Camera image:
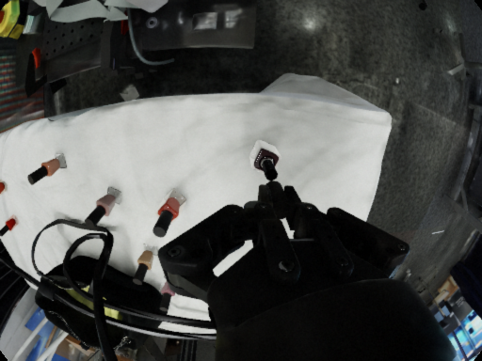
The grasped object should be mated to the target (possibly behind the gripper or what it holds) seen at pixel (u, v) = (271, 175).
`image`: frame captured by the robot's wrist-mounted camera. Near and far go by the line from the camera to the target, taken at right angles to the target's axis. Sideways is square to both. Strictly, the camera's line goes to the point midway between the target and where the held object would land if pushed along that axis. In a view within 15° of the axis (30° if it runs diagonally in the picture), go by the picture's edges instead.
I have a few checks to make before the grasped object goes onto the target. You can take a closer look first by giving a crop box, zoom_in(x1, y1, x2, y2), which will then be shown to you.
zoom_in(200, 140, 300, 240)
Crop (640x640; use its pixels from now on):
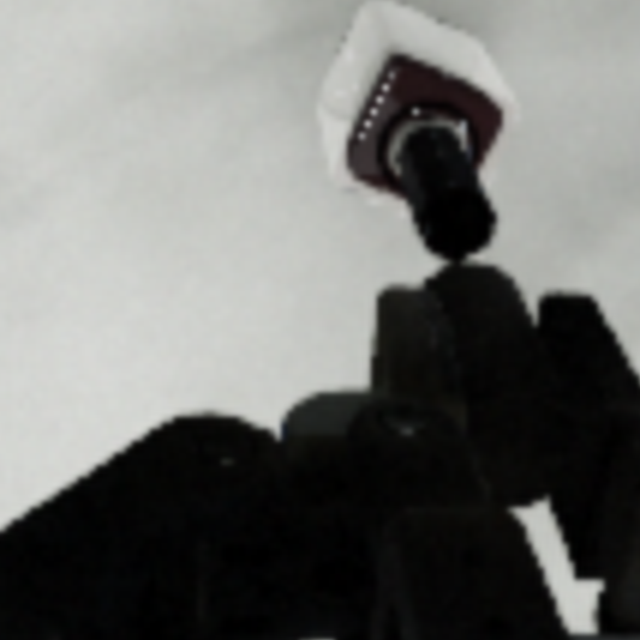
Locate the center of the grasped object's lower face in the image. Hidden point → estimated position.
(466, 315)
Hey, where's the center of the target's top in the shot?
(457, 225)
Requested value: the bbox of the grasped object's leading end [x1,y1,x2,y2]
[406, 260, 524, 366]
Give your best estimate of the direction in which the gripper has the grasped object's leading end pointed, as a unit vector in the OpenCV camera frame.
[-0.02, -0.44, 0.90]
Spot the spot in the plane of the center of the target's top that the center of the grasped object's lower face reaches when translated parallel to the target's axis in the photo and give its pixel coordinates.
(444, 250)
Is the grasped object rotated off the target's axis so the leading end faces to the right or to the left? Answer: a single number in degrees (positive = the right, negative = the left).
0
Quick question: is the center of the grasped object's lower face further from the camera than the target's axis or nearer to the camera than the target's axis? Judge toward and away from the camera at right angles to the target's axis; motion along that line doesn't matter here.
Further
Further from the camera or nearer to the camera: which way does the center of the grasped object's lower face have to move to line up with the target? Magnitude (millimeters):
Nearer, 3.3 mm
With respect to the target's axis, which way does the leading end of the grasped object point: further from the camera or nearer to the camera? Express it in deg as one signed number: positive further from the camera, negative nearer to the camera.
0
